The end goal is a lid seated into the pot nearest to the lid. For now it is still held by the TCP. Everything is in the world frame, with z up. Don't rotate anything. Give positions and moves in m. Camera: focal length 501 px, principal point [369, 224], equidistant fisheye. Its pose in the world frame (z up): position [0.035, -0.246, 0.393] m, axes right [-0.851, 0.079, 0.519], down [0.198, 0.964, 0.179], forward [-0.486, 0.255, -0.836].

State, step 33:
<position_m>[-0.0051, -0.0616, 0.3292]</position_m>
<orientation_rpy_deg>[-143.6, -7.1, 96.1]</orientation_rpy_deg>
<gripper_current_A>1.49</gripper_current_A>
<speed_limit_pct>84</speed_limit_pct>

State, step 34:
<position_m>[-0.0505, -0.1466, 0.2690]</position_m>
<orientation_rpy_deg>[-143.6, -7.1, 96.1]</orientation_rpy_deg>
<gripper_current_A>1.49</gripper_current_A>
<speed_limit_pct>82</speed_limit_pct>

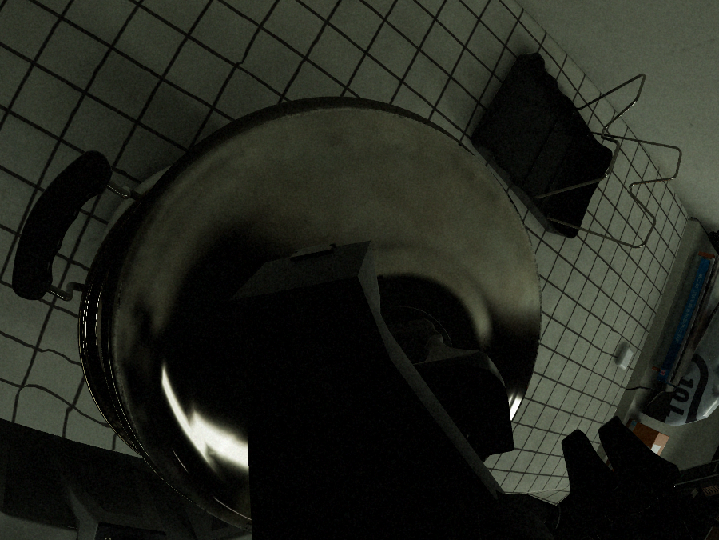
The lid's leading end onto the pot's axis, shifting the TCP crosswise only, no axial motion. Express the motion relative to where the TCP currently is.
[0.0129, 0.0288, 0.0000]
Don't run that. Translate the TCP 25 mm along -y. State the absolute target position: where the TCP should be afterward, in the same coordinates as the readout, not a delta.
[-0.0505, -0.1716, 0.2690]
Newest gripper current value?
1.49 A
